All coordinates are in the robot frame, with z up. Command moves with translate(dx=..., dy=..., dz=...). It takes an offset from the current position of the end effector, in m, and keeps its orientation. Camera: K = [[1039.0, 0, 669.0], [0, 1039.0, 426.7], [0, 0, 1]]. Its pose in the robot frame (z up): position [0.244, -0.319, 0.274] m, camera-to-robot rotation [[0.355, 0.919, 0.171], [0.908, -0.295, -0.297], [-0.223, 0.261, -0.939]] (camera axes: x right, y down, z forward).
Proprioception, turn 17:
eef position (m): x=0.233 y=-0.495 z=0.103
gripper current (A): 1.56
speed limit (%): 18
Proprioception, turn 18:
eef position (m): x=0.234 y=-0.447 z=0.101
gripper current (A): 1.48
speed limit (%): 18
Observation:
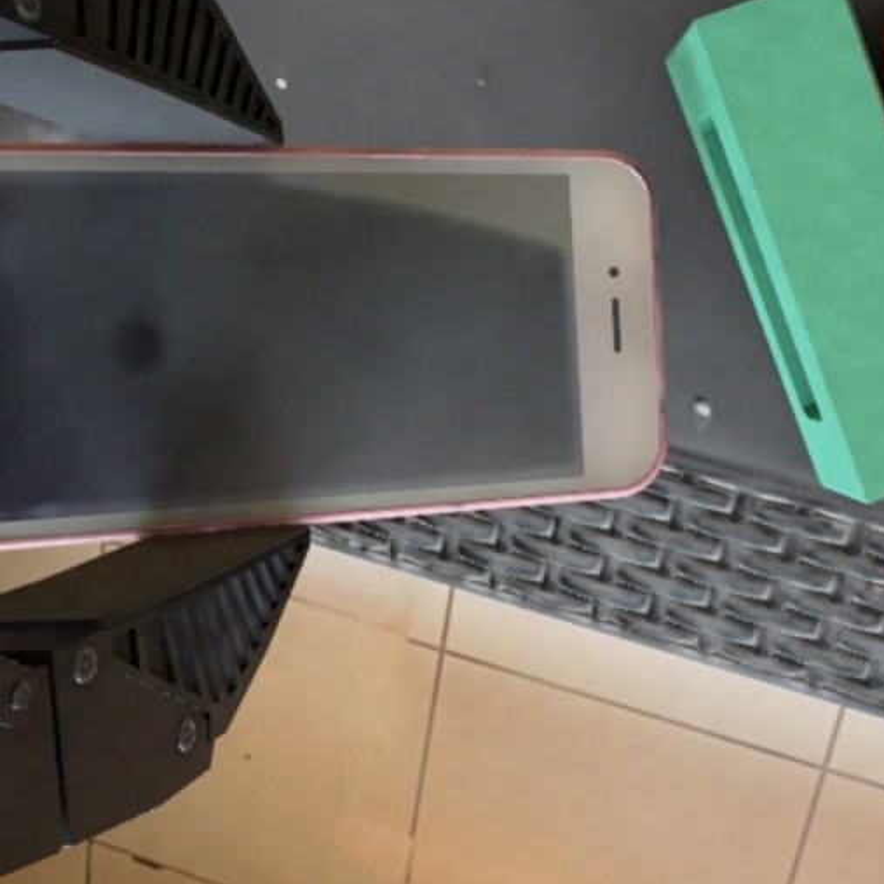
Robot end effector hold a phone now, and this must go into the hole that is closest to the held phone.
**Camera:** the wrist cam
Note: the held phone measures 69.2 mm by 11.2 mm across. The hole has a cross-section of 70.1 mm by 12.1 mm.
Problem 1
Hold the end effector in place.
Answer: translate(dx=0.000, dy=0.000, dz=0.000)

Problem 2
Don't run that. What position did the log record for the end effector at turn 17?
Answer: x=0.233 y=-0.495 z=0.103
